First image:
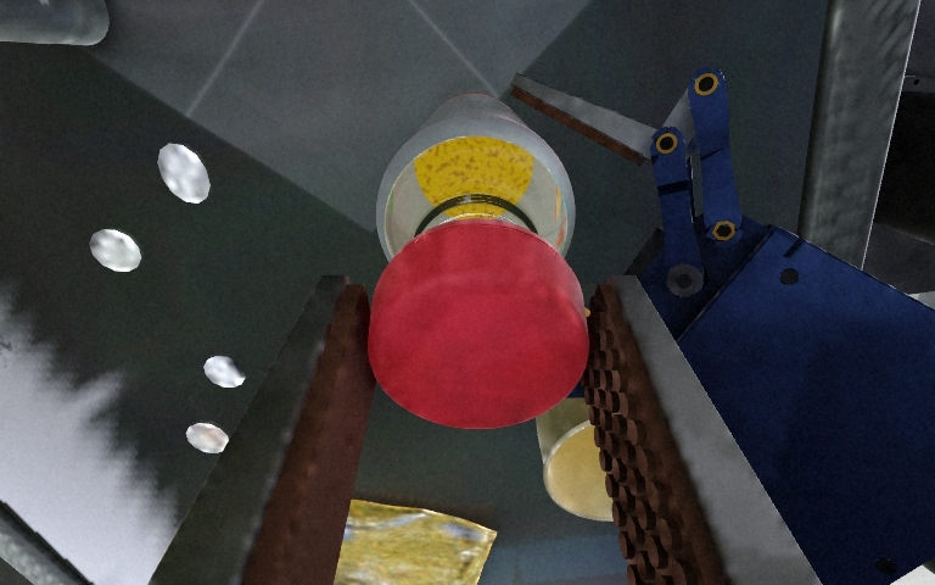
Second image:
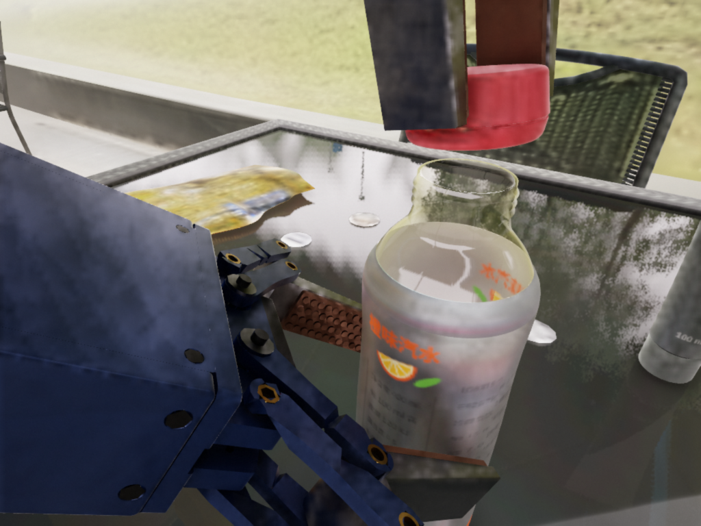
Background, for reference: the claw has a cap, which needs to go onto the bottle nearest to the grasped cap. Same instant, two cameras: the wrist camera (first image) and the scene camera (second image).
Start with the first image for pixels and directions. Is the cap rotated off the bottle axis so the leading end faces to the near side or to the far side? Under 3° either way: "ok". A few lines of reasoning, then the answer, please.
Leading end at (477, 299)
10 mm back along its center line: (477, 333)
If it were straight, that would be at (477, 326)
The difference has a component of 7.1 px to the far side
At about 4.71 px/mm, that's 7.1 / 4.71 = 1.5 mm
Its back end leans asin(1.5 / 10) = 9° that way, so its leading end points to the near side
So: Near side
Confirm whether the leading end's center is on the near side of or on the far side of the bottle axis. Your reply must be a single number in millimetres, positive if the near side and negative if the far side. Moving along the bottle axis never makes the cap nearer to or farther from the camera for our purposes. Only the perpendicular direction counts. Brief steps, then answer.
The first image: leading end at (477, 299), bottle at (476, 274)
The second image: leading end at (472, 137), bottle at (466, 174)
Let g be the gap along the axis, d the offset away from the first image's camera, and s the offset to the right in the first image
s ≈ 0.0 mm
In the first image it looks 4.9 mm out along the axis: 0.42 g + 0.91 d = 4.9
In the second image it looks 10.4 mm out along the axis: 0.94 g + 0.15 d - 0.3 s = 10.4
Solving: g = 11.0 mm, d = 0.3 mm
So: -0.3
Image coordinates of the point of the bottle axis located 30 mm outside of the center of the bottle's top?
(478, 354)
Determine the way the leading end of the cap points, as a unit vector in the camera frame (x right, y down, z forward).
[0.01, -0.59, 0.81]
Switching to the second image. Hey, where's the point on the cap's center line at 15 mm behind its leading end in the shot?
(474, 81)
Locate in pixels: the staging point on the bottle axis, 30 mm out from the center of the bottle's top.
(485, 65)
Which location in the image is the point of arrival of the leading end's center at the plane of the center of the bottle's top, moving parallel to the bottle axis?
(466, 174)
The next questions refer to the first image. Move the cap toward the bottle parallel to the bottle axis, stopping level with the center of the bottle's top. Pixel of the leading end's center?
(476, 276)
